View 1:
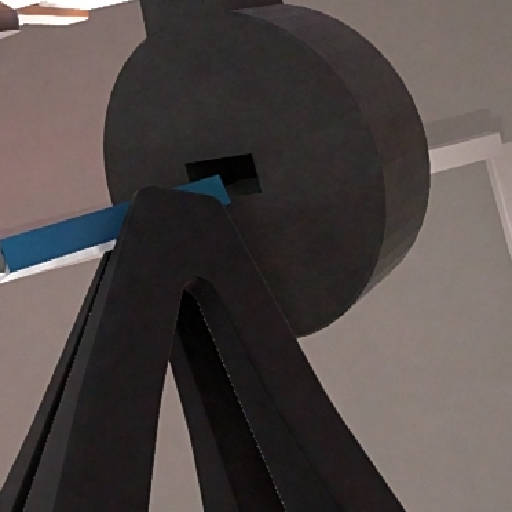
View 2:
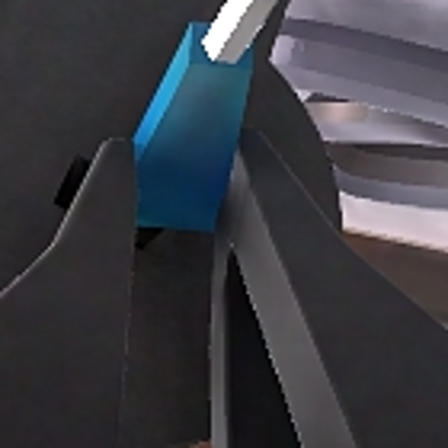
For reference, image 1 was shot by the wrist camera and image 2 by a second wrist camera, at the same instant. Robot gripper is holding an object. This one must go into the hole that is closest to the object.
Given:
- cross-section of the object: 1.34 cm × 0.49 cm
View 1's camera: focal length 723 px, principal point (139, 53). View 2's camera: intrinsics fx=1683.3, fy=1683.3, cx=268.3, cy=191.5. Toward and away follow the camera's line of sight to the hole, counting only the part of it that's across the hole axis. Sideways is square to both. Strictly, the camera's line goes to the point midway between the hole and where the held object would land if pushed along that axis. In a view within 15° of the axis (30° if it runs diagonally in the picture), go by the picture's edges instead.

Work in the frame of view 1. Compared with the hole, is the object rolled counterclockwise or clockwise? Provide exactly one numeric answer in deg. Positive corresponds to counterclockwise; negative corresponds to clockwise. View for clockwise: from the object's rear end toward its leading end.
+17
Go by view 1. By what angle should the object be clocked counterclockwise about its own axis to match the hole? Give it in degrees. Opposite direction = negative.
-17
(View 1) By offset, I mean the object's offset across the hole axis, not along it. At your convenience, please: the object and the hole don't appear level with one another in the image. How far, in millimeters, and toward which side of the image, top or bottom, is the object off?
Toward the bottom, 2.6 mm
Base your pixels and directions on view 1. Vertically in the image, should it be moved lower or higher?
Higher
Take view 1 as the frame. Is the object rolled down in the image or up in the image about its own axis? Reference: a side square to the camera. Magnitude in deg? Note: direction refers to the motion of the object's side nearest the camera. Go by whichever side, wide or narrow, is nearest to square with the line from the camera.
Up, 9 degrees
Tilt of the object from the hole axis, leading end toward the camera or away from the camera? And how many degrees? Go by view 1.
Toward, 11 degrees
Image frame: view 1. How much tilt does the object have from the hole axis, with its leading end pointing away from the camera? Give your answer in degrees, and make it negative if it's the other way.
-11
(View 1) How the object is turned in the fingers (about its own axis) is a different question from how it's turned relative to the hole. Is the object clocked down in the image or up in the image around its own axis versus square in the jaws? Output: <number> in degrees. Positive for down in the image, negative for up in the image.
+1
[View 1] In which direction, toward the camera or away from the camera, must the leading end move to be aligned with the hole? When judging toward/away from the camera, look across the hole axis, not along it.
Away
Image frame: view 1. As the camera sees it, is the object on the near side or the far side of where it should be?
the near side
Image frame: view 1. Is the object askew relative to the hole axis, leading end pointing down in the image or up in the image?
Down
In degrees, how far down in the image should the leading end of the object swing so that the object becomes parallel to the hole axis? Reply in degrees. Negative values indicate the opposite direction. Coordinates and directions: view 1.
-6
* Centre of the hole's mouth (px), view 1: (221, 177)
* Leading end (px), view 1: (208, 199)
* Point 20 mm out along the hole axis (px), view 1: (153, 207)
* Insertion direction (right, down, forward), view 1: [0.65, -0.12, 0.75]
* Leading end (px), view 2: (164, 211)
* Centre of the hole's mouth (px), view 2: (120, 207)
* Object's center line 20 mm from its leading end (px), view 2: (192, 136)
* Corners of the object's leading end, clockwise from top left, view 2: (110, 186), (219, 201), (217, 237), (106, 222)
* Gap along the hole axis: 9.9 mm
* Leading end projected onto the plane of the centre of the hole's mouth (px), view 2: (139, 233)
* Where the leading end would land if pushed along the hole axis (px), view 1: (239, 185)
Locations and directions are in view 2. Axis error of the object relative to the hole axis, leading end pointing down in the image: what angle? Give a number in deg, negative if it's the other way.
+8
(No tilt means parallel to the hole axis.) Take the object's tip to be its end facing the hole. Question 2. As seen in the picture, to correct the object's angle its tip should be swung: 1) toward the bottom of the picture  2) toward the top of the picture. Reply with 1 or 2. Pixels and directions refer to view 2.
2
